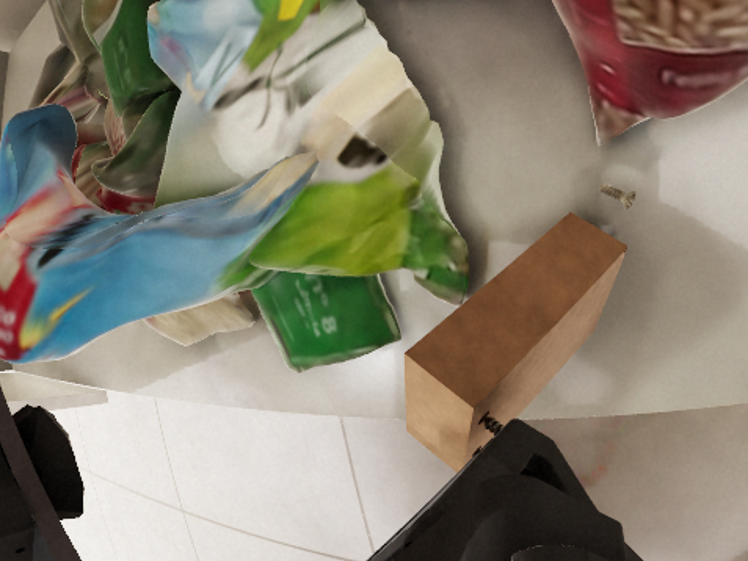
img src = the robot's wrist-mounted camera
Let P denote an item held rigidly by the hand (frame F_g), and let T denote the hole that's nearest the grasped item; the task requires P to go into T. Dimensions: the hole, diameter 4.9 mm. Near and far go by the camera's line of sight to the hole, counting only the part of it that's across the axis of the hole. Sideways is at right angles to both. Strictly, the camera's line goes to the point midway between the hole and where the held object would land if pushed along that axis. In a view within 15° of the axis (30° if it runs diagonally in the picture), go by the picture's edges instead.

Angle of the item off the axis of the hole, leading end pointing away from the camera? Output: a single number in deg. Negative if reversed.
0
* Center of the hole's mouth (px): (483, 417)
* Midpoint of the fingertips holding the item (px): (521, 441)
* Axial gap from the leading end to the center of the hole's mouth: 1 mm
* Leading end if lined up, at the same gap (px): (486, 419)
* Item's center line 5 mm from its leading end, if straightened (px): (499, 429)
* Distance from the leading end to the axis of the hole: 2 mm
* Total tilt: 1°
